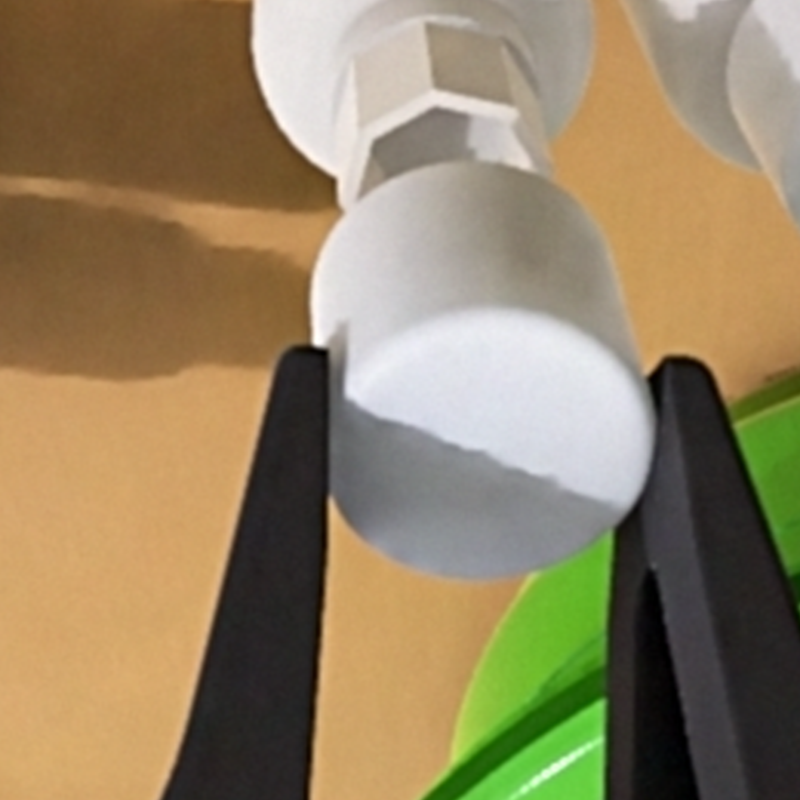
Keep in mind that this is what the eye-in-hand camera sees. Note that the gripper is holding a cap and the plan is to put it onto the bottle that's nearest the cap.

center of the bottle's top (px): (448, 188)
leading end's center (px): (464, 293)
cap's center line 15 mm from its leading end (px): (481, 397)
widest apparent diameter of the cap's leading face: 303 px
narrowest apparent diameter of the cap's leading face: 255 px
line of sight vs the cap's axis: 32 deg
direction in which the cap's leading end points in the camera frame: [-0.12, -0.58, 0.81]
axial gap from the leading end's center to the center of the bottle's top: 19.8 mm
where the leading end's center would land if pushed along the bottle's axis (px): (446, 172)
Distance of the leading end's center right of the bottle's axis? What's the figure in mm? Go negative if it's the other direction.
0.0
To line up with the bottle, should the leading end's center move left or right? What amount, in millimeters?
0.0 mm
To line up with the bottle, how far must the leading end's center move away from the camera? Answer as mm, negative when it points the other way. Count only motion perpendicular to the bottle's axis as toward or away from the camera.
1.7
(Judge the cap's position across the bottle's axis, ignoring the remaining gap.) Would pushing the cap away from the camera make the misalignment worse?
No
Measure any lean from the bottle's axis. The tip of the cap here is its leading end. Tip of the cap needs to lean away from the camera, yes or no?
No
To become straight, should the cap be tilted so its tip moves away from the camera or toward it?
It should be tilted so its tip moves toward the camera.
